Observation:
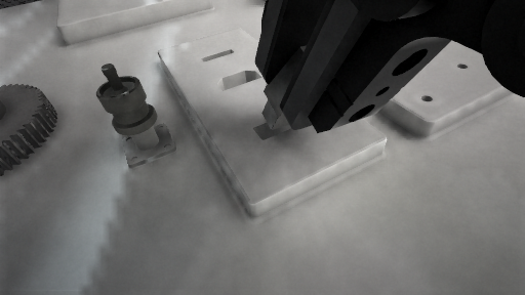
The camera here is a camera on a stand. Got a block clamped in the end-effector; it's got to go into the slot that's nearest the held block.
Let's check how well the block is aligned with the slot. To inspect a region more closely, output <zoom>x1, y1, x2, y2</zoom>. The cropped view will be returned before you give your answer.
<zoom>210, 50, 360, 200</zoom>
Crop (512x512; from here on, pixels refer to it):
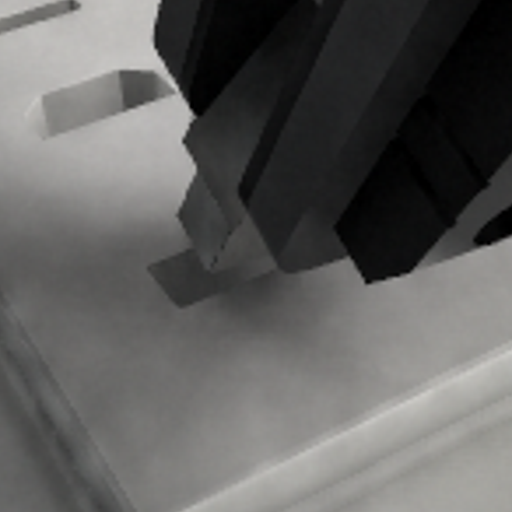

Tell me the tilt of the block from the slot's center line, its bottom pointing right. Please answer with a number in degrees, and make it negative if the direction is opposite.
-20

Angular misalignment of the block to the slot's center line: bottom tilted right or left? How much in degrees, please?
Left, 20°

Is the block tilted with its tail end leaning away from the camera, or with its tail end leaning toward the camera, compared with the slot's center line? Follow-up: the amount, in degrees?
Toward, 17°

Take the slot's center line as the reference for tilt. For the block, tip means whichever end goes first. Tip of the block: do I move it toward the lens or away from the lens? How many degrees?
Toward the lens, 17°

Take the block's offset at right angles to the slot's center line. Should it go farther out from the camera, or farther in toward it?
Farther out from the camera, 3 mm.

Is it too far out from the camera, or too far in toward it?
Too far in toward the camera, 3 mm.
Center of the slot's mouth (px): (245, 251)
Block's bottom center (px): (274, 220)
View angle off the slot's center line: 50°
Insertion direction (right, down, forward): [0.09, 0.71, 0.70]
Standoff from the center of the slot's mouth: 6 mm
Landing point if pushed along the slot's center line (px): (275, 267)
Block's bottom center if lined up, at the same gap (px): (243, 205)
